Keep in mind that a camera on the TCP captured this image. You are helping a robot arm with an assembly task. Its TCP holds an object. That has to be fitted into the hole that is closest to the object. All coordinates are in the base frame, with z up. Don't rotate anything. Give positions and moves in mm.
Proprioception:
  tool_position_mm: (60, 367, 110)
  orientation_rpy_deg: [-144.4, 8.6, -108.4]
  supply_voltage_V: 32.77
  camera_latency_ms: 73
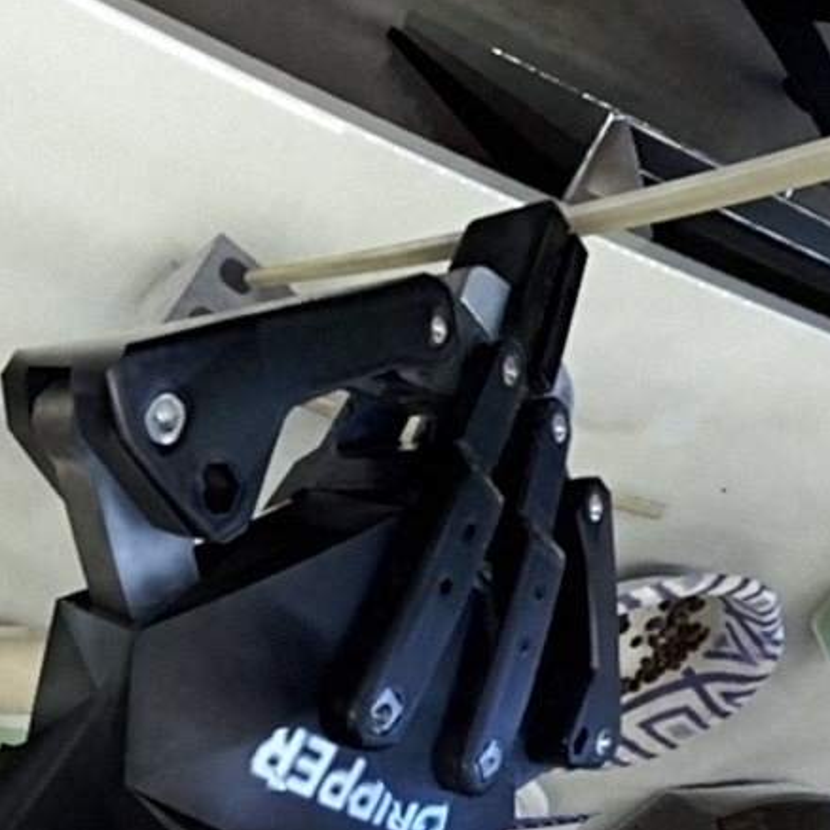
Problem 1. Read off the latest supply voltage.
32.77 V
